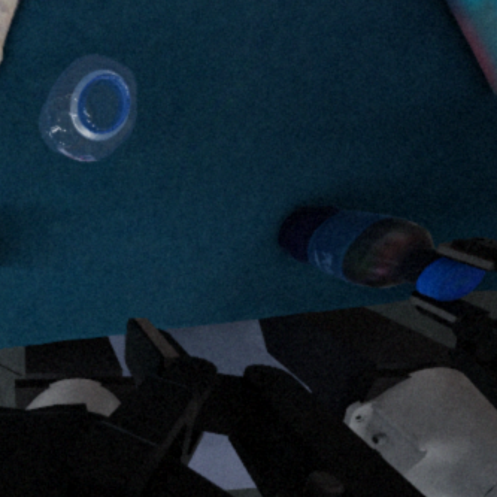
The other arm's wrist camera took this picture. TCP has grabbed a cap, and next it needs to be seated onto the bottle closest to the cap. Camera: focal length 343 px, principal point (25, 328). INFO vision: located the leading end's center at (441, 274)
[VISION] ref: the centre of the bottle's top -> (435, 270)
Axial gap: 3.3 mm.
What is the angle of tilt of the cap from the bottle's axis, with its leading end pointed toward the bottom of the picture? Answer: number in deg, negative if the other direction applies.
-4
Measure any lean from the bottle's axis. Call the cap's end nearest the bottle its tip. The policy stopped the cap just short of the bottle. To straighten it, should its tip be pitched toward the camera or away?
Its tip should be pitched away from the camera.
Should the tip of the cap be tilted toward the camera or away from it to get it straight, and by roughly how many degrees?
Away from the camera, 3°
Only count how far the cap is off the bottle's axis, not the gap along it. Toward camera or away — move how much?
2.9 mm toward the camera.
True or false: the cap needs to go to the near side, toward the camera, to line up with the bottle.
True
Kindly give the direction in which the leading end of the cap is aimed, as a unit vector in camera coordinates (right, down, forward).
[-0.03, -0.54, 0.84]
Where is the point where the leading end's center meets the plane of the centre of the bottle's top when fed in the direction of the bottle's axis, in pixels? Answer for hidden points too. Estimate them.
(436, 272)
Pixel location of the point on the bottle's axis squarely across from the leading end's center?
(439, 271)
